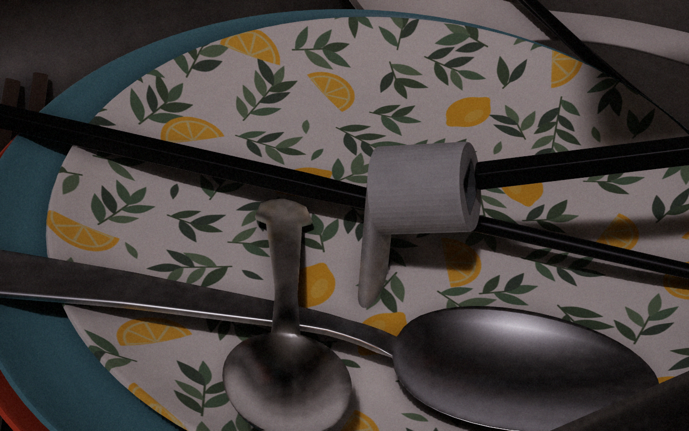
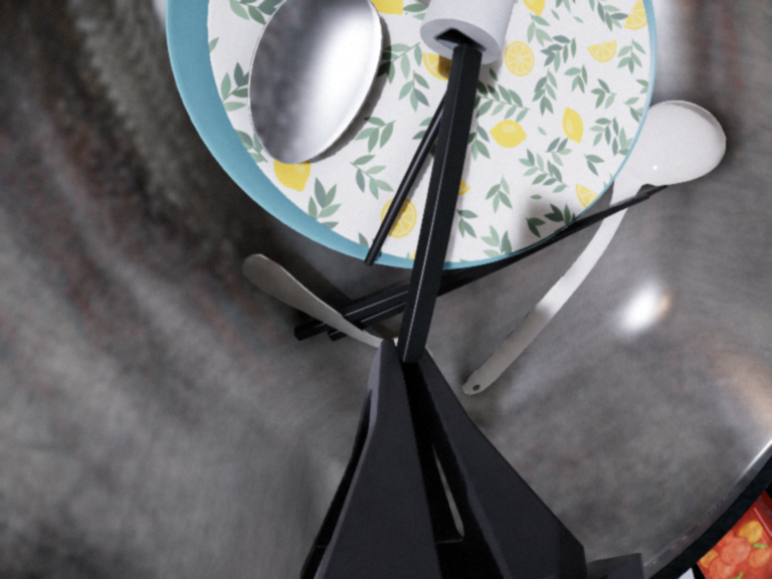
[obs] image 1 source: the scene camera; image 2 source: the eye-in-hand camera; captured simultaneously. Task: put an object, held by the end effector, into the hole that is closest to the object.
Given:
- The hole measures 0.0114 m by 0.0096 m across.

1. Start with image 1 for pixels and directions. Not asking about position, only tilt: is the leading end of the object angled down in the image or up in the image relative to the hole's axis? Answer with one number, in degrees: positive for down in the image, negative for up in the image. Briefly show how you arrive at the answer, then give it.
Leading end at [476, 176]
30 mm back along its center line: [594, 161]
If it were straight, that would be at [593, 170]
The difference has a component of 9.0 px up in the image
At about 4.0 px/mm, that's 9.0 / 4.0 = 2.2 mm
Its back end leans asin(2.2 / 30) = 4° that way, so its leading end points down in the image
=> 4
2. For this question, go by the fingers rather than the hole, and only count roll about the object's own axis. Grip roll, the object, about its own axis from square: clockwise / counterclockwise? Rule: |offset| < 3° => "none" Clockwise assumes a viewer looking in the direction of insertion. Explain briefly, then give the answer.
Across its leading end, its midline runs from [474, 167] to [477, 185]
Square in the fingers, that would run from [474, 169] to [477, 183]
So it's rolled about 19° clockwise
=> Clockwise
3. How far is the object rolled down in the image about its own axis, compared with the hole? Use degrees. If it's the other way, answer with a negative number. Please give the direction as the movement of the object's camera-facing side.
-5
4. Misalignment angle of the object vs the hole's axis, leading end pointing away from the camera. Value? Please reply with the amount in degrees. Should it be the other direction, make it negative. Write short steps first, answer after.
Leading end at [476, 176]
30 mm back along its center line: [594, 161]
If it were straight, that would be at [593, 170]
The difference has a component of 1.9 px away from the camera
At about 0.59 px/mm, that's 1.9 / 0.59 = 3.2 mm
Its back end leans asin(3.2 / 30) = 6° that way, so its leading end points towards the camera
=> -6
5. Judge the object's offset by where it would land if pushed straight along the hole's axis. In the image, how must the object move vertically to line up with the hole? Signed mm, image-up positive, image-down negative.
-2.6 mm
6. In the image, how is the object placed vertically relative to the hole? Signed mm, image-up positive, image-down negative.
+2.6 mm
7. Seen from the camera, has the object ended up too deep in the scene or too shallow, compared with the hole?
Too deep
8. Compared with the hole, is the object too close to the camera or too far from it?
Too far
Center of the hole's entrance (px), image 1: [470, 186]
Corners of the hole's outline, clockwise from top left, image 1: [471, 158], [477, 189], [469, 214], [463, 183]
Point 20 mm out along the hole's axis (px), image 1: [548, 183]
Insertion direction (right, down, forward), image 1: [-0.94, 0.03, 0.34]
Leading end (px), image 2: [468, 49]
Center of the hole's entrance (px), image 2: [459, 43]
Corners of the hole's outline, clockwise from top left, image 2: [433, 38], [453, 27], [486, 49], [465, 57]
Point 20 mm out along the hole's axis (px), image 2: [440, 101]
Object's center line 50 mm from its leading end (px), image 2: [437, 221]
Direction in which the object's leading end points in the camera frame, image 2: [0.18, -0.96, -0.23]
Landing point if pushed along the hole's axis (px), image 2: [469, 45]
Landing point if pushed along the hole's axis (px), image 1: [470, 176]
